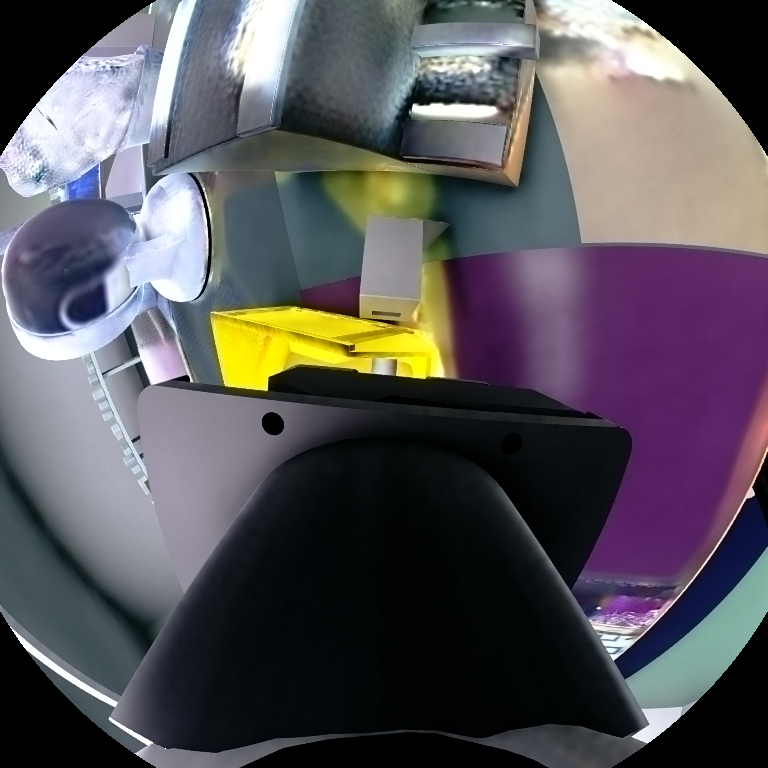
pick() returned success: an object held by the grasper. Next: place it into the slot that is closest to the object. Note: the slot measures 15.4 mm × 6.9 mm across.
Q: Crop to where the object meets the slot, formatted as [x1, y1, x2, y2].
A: [350, 290, 450, 390]
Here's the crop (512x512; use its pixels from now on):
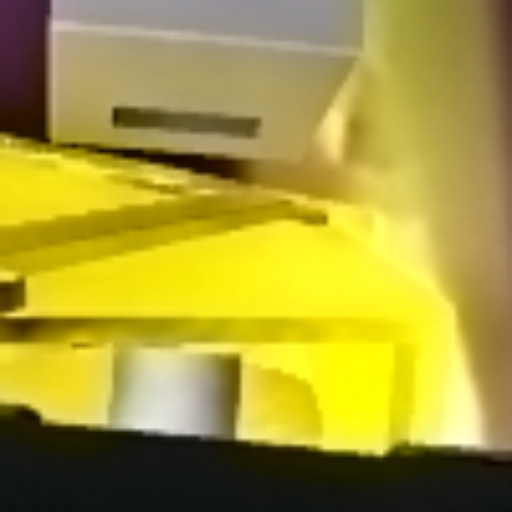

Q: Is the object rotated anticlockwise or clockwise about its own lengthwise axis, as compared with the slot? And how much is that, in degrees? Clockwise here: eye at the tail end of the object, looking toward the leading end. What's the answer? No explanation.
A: Anticlockwise, 5°

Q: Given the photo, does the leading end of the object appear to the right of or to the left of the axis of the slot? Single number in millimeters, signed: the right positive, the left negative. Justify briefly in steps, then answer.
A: Leading end at [178, 356], slot at [188, 122]
Gap along the axis ≈ 23.5 mm
Pushed straight in, it lands at [192, 134]
Its miss has a component of 5.6 px to the right
Scale that way ≈ 9.77 px/mm
Offset = 5.6 / 9.77 = 0.6 mm
Answer: 0.6

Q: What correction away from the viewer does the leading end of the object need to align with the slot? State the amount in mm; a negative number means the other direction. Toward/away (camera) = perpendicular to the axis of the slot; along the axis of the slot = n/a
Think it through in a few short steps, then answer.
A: Leading end at [178, 356], slot at [188, 122]
Gap along the axis ≈ 23.5 mm
Pushed straight in, it lands at [192, 134]
Its miss has a component of 11.7 px away from the viewer
Scale that way ≈ 2.89 px/mm
Offset = 11.7 / 2.89 = 4.0 mm
Answer: -4.0

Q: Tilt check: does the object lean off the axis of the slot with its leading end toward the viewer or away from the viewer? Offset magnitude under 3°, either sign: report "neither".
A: Away

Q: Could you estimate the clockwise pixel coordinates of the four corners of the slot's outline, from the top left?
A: [113, 105], [268, 119], [259, 138], [110, 126]

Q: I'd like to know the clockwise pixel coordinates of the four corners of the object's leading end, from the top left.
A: [113, 345], [243, 355], [241, 368], [115, 358]

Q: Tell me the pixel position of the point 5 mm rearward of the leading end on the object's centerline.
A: [174, 404]

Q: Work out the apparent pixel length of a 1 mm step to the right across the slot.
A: 9.9

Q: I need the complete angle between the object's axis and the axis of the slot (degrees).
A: 8°

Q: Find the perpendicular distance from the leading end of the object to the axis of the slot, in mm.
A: 4.1 mm
